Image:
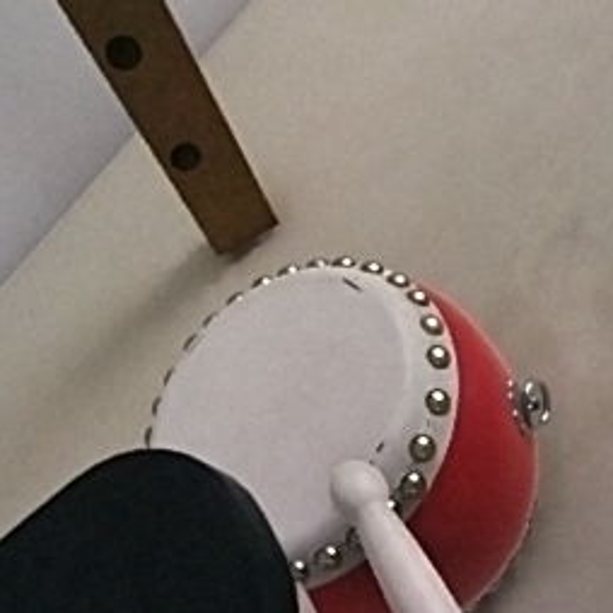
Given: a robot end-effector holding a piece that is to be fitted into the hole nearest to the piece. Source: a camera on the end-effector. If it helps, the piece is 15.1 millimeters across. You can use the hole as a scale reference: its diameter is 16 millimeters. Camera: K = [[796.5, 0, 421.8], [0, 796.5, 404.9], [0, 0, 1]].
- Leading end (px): (343, 465)
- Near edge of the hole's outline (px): (115, 36)
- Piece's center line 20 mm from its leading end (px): (377, 525)
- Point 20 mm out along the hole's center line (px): (134, 72)
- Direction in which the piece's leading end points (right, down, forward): [-0.48, -0.72, 0.50]
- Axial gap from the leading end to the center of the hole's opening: 256.1 mm
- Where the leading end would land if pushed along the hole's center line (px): (123, 52)
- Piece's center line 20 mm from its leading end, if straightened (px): (374, 523)

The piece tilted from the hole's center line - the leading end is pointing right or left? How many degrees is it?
1° left

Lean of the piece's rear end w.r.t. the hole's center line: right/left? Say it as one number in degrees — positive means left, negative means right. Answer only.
-1
